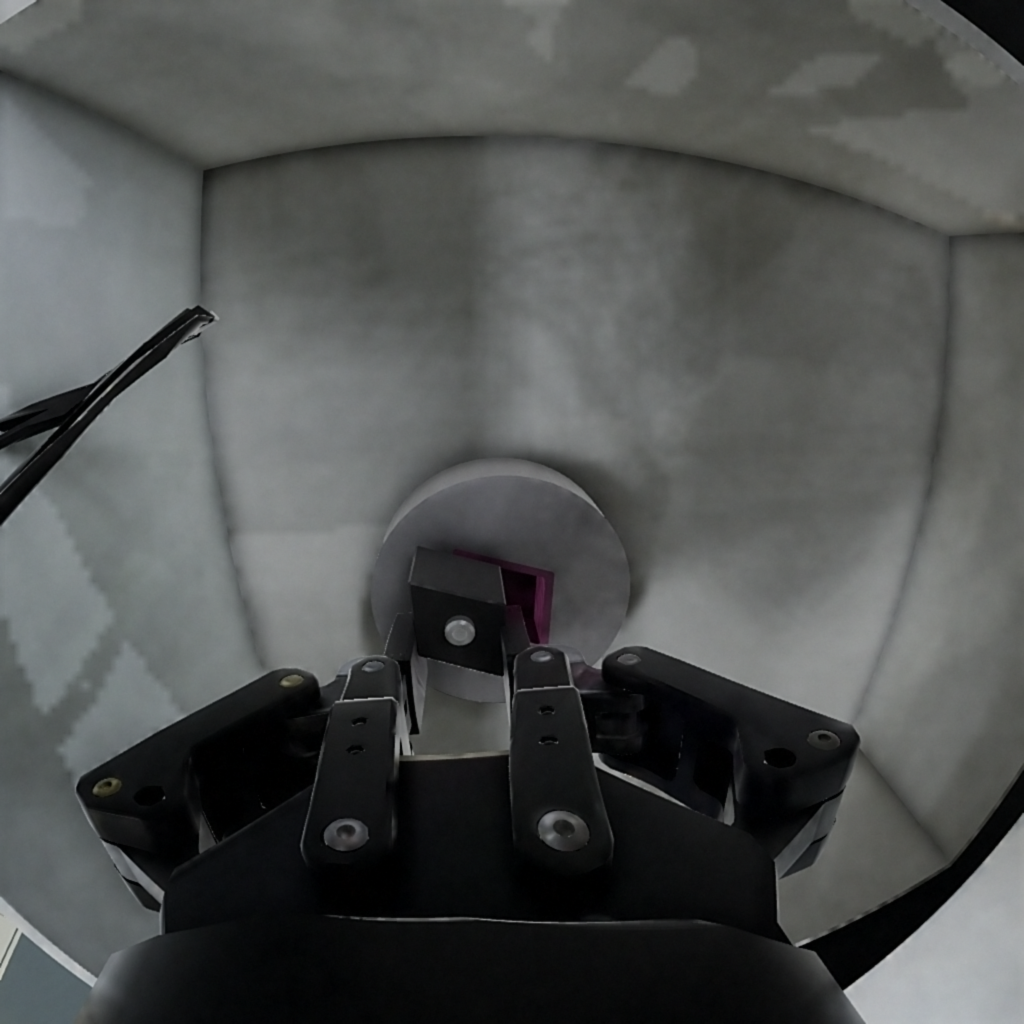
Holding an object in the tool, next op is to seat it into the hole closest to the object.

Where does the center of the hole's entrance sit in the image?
x=502, y=604

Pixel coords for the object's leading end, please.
x=458, y=590

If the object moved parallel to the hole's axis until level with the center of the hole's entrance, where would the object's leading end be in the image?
x=458, y=584

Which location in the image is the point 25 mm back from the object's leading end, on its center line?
x=458, y=633

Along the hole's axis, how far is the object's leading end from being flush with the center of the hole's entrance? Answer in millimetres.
4.2 mm

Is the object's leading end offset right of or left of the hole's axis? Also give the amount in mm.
Left, 13.8 mm

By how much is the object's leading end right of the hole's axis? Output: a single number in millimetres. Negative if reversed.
-13.8

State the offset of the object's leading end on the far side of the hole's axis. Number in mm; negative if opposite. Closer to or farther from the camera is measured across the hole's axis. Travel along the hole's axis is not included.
-8.6

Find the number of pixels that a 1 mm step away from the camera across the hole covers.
2.6

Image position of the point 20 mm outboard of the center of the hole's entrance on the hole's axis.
x=508, y=637

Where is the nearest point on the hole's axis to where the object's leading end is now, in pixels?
x=503, y=610
